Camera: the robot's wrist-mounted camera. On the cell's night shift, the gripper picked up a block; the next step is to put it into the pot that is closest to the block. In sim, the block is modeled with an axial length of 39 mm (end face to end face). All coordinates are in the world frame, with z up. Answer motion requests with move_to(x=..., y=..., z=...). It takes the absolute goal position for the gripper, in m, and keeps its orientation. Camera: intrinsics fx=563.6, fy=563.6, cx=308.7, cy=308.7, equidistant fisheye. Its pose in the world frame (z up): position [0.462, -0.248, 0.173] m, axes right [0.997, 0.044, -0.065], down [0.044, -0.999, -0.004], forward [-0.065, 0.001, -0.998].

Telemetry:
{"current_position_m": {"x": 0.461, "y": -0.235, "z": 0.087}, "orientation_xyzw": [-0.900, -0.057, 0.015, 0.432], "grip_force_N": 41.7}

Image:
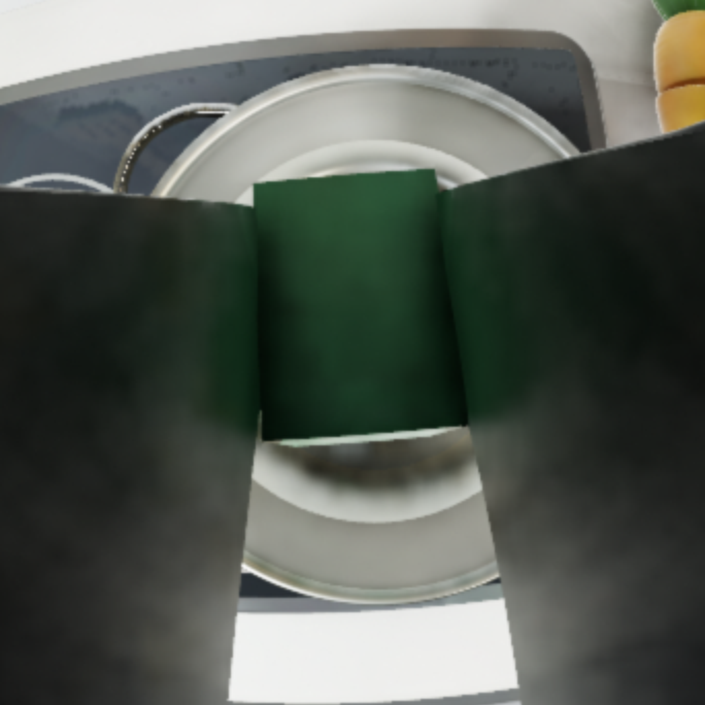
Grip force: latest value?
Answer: 41.7 N

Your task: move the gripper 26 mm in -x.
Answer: move_to(x=0.435, y=-0.235, z=0.087)

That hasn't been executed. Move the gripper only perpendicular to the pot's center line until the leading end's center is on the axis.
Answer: move_to(x=0.468, y=-0.233, z=0.087)
